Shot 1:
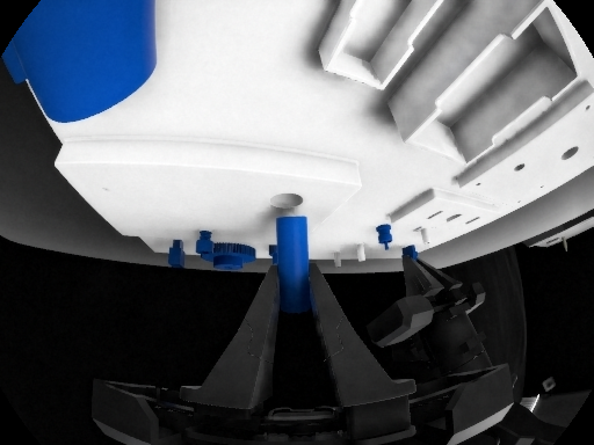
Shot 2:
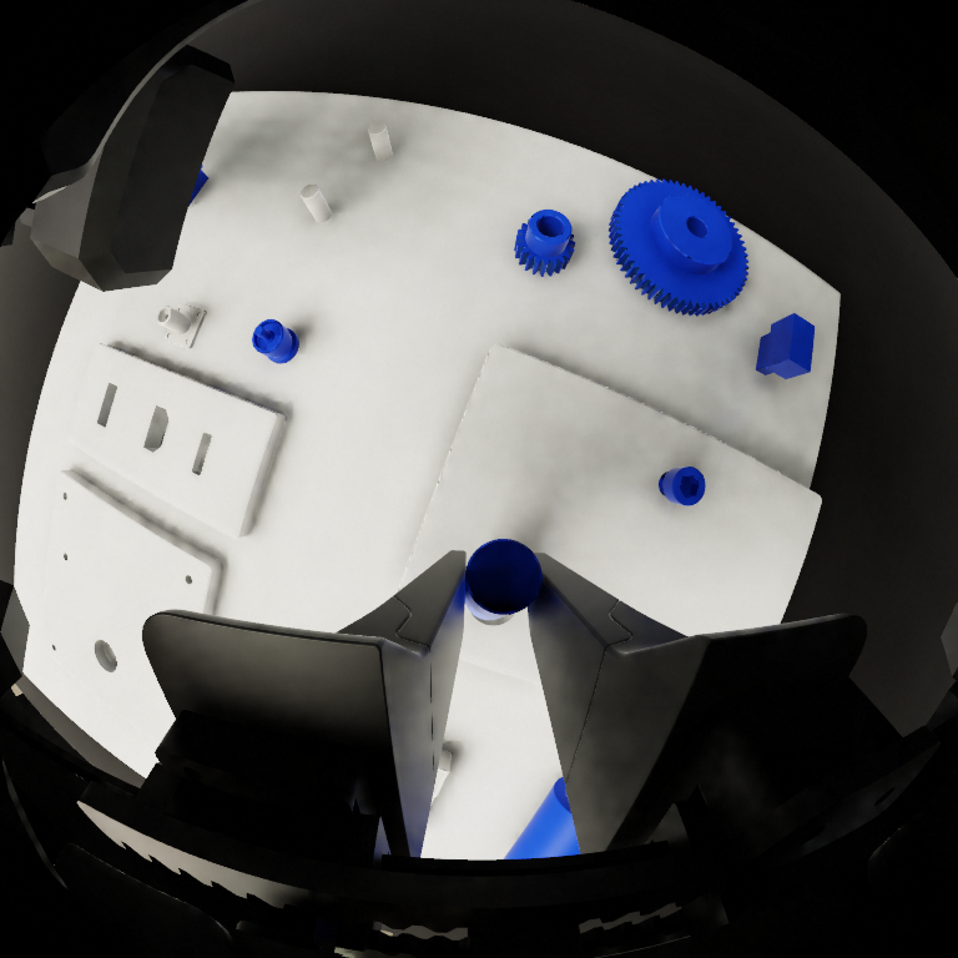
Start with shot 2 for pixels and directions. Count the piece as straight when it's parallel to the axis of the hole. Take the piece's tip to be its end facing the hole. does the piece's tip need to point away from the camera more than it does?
no
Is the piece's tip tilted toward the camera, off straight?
No.
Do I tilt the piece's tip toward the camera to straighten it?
Yes.
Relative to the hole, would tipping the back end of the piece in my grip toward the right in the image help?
No
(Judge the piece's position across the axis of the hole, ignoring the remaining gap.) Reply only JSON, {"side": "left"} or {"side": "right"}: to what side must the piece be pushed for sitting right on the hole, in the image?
{"side": "right"}
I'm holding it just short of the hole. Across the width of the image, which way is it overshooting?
To the left.
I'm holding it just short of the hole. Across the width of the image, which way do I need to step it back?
To the right.
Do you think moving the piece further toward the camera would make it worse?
Yes
